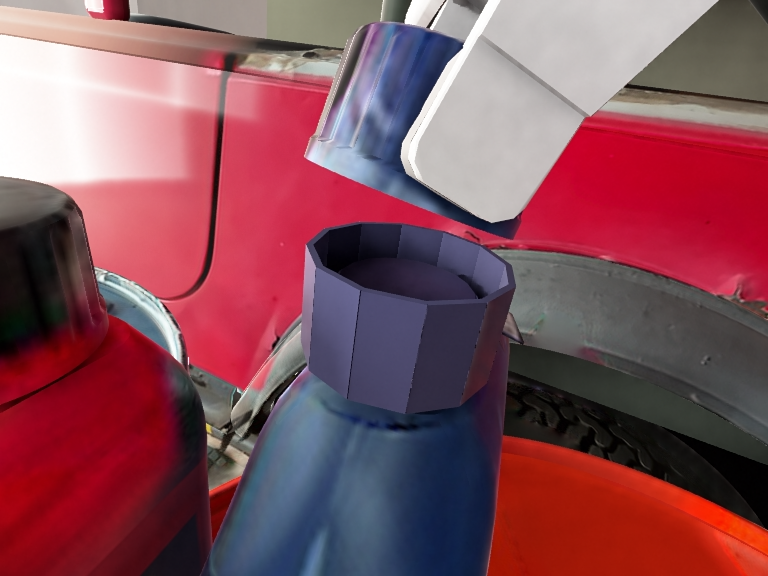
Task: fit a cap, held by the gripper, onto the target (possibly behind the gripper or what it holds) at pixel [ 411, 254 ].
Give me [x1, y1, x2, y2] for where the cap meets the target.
[180, 50, 620, 490]
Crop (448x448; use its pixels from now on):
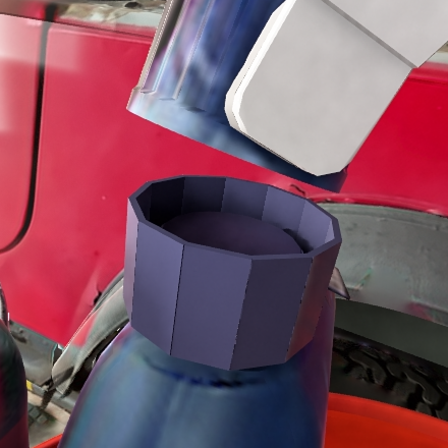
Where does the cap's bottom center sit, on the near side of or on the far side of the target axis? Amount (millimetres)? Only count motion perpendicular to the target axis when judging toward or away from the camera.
13 mm to the far side
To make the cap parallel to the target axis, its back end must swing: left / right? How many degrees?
12 degrees left
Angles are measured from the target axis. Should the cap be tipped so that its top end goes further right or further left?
left
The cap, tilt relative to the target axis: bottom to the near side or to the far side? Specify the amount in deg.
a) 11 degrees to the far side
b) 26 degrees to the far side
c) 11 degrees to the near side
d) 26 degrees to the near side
c
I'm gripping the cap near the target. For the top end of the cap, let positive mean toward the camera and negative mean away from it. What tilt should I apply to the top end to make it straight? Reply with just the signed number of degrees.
11
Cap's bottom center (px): (233, 150)
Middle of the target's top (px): (236, 208)
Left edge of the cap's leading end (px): (130, 108)
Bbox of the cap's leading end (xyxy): [126, 108, 338, 193]
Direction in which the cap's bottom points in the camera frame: [-0.36, 0.90, 0.25]
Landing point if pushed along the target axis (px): (227, 187)
